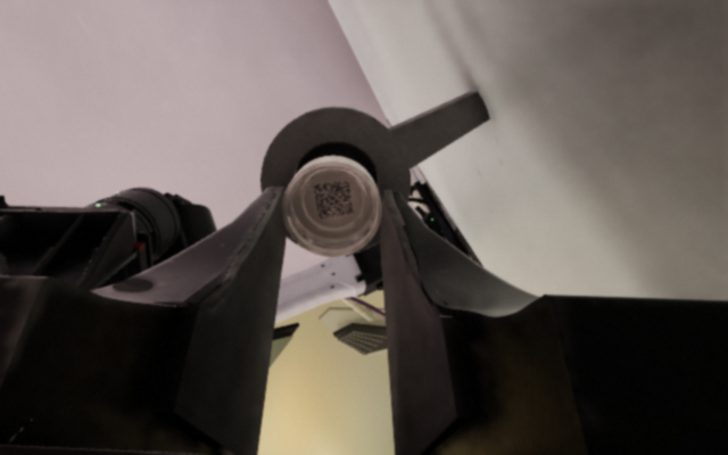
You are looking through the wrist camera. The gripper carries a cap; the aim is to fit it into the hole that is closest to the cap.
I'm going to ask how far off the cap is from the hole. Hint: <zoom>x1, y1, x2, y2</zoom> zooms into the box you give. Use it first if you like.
<zoom>230, 90, 410, 270</zoom>
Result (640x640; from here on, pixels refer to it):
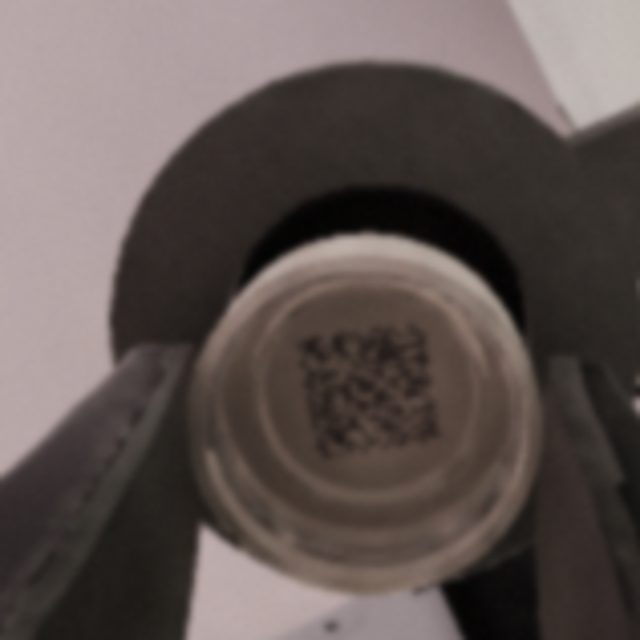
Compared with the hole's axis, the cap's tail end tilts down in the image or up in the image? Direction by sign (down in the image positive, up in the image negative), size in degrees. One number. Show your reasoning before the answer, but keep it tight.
Leading end at (369, 387)
10 mm back along its center line: (366, 418)
If it were straight, that would be at (367, 412)
The difference has a component of 5.5 px down in the image
At about 11.2 px/mm, that's 5.5 / 11.2 = 0.5 mm
Its tail end leans asin(0.5 / 10) = 3° that way, so its leading end points up in the image
Answer: 3
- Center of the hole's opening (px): (378, 339)
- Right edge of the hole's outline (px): (531, 337)
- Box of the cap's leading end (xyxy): [212, 231, 526, 535]
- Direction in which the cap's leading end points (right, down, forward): [-0.03, -0.32, 0.95]
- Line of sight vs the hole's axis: 11°
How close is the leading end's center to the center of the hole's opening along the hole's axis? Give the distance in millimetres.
Unclear from nearly end-on: probably 9 to 28 mm. A look from the side would help.
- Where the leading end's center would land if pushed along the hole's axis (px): (375, 340)
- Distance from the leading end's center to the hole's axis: 0.4 mm
